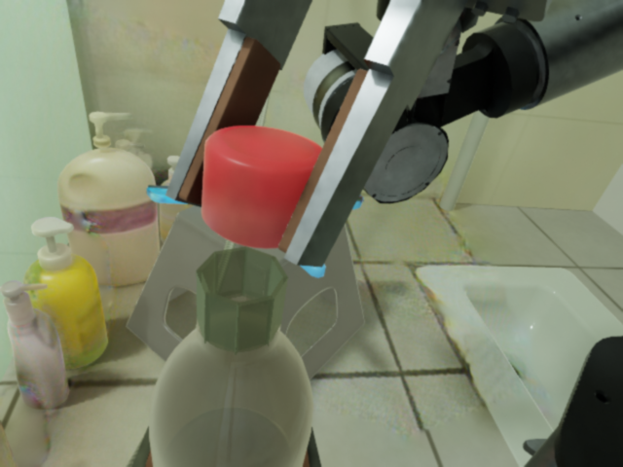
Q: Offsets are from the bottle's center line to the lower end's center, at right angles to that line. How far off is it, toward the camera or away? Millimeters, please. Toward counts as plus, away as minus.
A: -5.5 mm
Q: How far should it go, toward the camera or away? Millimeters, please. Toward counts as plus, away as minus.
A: +5.5 mm
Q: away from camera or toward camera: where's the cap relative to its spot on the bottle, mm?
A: away from camera, 5.5 mm
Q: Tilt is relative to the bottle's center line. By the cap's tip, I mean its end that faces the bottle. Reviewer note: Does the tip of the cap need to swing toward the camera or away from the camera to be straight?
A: The tip needs to swing 4° away from the camera.
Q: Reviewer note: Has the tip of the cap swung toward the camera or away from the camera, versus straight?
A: The tip has swung 4° toward the camera.
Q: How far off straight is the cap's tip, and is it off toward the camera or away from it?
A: 4°, toward the camera
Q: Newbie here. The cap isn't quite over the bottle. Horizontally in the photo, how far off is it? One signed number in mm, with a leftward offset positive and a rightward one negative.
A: -3.2 mm
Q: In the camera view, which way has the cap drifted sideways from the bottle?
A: To the right
